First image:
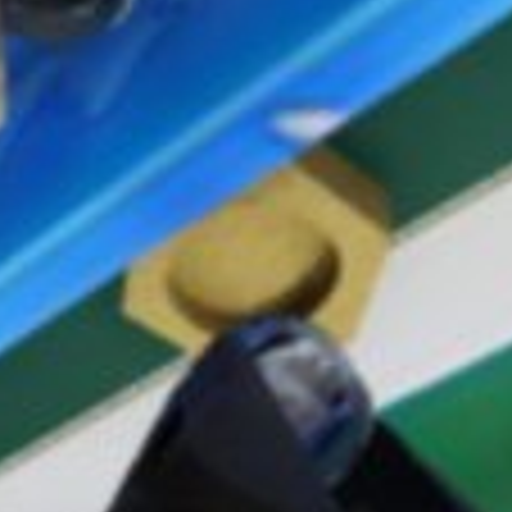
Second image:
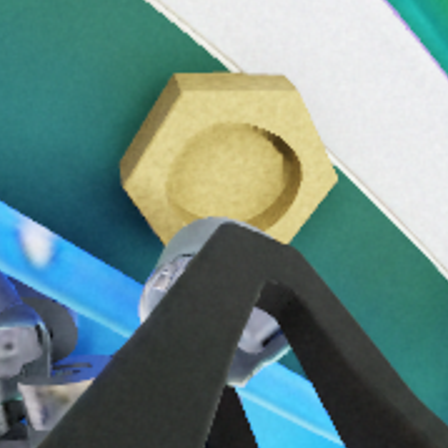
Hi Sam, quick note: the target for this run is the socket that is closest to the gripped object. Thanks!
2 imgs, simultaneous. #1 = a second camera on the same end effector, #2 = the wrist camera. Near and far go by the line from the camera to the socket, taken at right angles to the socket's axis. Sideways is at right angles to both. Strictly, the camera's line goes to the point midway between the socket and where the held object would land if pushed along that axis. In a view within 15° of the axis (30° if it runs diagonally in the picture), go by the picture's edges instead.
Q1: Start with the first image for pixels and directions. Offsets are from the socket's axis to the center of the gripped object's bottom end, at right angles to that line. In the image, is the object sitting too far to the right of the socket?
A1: Yes
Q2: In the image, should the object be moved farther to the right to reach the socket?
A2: No
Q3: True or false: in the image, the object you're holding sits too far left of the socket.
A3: False
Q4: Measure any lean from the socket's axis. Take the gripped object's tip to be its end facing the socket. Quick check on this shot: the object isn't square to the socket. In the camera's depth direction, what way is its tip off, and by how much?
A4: Away from the camera, 21°
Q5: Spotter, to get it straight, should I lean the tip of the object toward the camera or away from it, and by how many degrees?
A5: Toward the camera, 21°
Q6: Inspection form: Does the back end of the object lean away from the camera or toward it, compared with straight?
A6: The back end leans 21° toward the camera.
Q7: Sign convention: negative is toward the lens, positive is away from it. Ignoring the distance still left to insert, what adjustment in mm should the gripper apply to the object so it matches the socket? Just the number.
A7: 9.0
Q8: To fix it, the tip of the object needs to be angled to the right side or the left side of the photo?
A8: It needs to be angled to the right side.
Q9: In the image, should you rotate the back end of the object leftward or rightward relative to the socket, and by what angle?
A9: Leftward, 10°
